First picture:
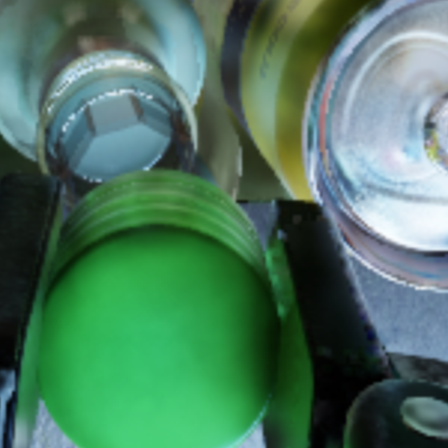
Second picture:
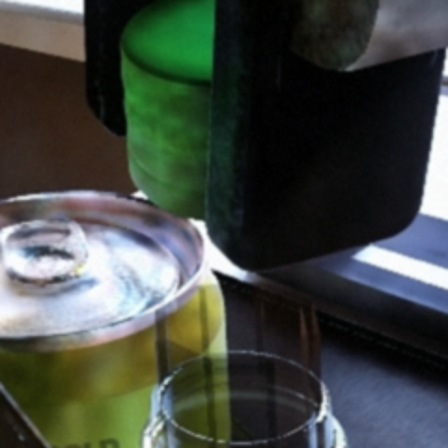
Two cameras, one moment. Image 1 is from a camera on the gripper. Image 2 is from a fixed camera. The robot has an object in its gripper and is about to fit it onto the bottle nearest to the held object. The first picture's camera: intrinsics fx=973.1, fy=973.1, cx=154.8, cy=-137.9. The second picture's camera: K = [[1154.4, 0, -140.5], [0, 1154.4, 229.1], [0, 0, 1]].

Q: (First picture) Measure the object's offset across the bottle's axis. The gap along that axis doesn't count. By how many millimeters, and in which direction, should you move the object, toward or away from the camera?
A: 2.2 mm toward the camera
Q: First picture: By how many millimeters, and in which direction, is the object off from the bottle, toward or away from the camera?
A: 2.2 mm away from the camera
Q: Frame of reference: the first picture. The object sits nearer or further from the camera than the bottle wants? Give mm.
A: Further, 2.2 mm.
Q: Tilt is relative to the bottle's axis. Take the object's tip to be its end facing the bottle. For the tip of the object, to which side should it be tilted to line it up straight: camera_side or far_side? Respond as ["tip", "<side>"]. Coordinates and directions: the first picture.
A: ["tip", "camera_side"]
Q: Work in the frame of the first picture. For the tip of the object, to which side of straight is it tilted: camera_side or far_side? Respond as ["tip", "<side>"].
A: ["tip", "far_side"]
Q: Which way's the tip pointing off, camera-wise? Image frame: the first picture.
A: Away from the camera.
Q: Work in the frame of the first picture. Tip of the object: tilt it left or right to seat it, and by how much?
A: Left by 7.0°
